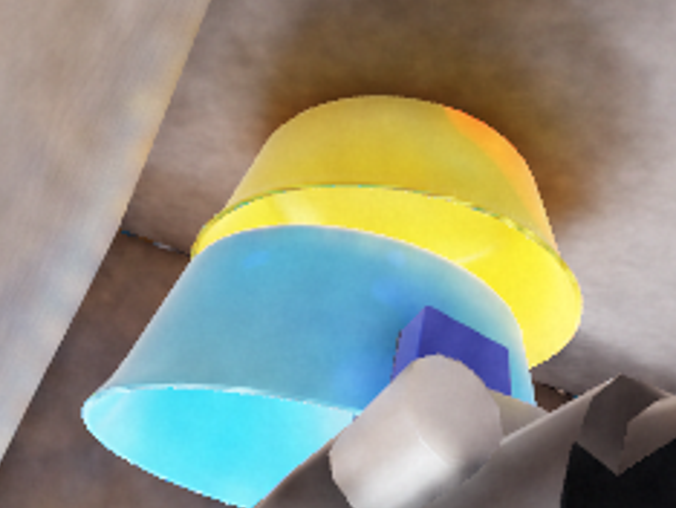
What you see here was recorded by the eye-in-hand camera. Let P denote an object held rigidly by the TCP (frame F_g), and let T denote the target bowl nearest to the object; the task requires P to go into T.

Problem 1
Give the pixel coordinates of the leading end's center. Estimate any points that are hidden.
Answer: (351, 309)
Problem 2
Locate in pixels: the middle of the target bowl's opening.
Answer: (379, 303)
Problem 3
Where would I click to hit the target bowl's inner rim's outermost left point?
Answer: (198, 276)
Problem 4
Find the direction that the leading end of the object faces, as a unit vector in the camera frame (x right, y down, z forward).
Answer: [0.18, -0.71, 0.68]
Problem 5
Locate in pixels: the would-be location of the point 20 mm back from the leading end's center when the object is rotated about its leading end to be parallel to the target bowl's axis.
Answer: (341, 377)
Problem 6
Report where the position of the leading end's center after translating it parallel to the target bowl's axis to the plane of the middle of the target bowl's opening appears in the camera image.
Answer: (354, 290)
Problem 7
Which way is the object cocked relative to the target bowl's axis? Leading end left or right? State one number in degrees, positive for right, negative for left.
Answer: +3
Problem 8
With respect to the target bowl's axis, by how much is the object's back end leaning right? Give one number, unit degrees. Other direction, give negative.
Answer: -3
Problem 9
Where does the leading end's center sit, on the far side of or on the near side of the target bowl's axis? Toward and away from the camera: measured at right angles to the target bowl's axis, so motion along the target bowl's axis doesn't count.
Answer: near side
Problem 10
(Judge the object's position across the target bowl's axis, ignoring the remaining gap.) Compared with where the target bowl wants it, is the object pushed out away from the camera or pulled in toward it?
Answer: Pulled in
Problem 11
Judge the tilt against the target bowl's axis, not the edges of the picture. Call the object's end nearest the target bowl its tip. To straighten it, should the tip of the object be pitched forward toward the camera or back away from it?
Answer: The tip should be pitched back away from the camera.
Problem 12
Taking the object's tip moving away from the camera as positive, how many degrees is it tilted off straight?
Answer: -3°
